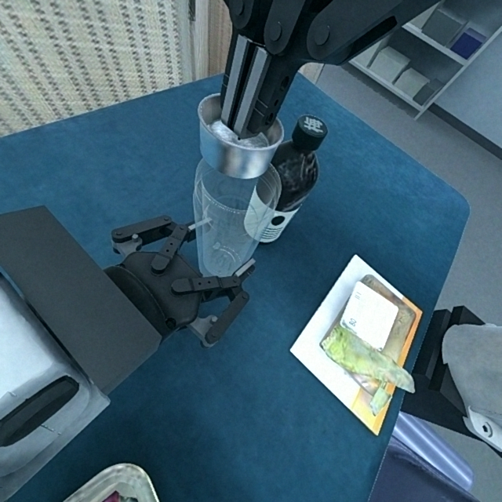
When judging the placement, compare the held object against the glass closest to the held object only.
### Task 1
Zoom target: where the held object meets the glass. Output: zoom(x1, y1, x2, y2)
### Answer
zoom(150, 90, 310, 250)
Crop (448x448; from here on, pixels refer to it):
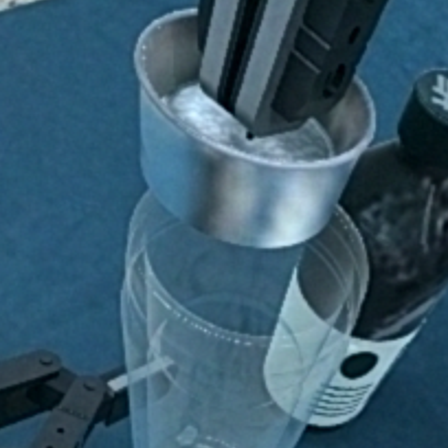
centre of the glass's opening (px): (254, 245)
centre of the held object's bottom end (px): (241, 174)
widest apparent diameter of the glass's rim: 215 px
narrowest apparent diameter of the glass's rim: 158 px
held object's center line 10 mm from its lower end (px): (250, 135)
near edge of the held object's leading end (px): (227, 242)
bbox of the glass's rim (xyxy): [143, 168, 355, 334]
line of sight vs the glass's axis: 45 degrees
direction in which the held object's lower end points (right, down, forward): [-0.26, 0.44, 0.86]
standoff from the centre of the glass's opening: 11.3 mm
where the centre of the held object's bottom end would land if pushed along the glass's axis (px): (235, 211)
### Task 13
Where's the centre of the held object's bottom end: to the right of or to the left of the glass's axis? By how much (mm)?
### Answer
6.3 mm left
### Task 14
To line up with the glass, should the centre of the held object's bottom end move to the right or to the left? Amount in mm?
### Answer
6.3 mm right
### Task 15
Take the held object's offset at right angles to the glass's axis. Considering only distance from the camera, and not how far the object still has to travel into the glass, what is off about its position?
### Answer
It is too far from the camera
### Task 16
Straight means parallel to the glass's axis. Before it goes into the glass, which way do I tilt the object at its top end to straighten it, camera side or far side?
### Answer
Camera side
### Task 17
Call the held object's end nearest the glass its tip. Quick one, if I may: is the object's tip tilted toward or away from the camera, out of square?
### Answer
Toward
